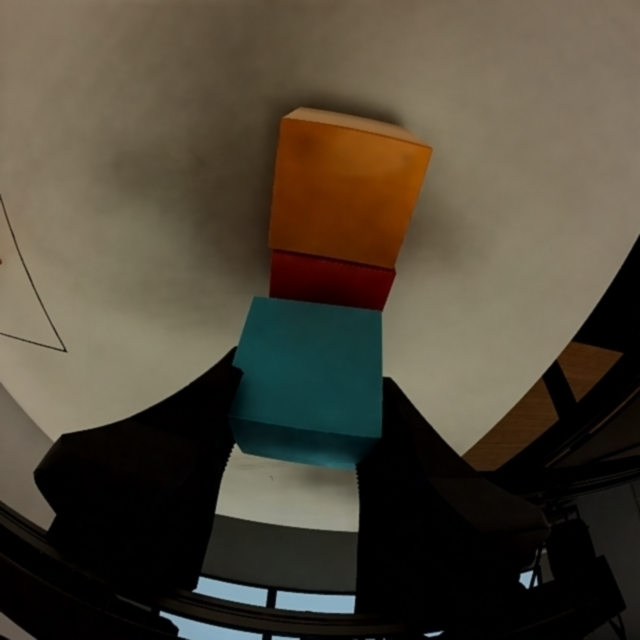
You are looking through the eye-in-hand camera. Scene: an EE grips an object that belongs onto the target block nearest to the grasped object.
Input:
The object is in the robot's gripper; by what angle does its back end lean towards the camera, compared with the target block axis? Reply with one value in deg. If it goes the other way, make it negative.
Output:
-9.6
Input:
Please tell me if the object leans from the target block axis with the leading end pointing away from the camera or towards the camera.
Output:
towards
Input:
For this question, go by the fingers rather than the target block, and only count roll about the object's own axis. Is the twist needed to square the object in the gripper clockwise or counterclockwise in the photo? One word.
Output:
clockwise
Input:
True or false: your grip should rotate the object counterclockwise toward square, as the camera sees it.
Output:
False
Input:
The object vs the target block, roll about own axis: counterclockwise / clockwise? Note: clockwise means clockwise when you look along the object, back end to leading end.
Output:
counterclockwise
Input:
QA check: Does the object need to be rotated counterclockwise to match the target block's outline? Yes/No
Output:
No
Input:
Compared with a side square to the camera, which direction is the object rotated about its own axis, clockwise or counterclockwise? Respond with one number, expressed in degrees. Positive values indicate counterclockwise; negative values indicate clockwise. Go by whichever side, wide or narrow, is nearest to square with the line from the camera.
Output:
+2.4
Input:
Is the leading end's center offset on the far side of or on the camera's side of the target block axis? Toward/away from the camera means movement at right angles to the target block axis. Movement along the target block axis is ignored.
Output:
far side
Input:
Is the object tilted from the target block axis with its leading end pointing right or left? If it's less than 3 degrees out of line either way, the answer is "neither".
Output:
neither
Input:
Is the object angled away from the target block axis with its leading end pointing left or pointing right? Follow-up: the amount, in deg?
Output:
right, 1.7 degrees
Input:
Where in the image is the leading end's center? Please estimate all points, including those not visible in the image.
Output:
(313, 339)
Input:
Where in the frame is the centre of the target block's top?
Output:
(325, 310)
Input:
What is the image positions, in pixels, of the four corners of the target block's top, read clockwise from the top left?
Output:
(270, 251), (397, 272), (366, 356), (265, 341)
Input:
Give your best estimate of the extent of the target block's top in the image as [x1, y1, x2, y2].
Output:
[265, 251, 397, 356]
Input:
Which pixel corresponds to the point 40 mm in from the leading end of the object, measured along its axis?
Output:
(297, 450)
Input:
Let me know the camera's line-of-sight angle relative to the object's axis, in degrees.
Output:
55.3 degrees
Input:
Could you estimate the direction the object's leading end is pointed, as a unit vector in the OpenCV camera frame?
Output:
[0.11, -0.78, 0.62]
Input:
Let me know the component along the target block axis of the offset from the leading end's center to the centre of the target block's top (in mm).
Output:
5.8 mm
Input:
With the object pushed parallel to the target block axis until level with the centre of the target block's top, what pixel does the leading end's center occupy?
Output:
(315, 328)
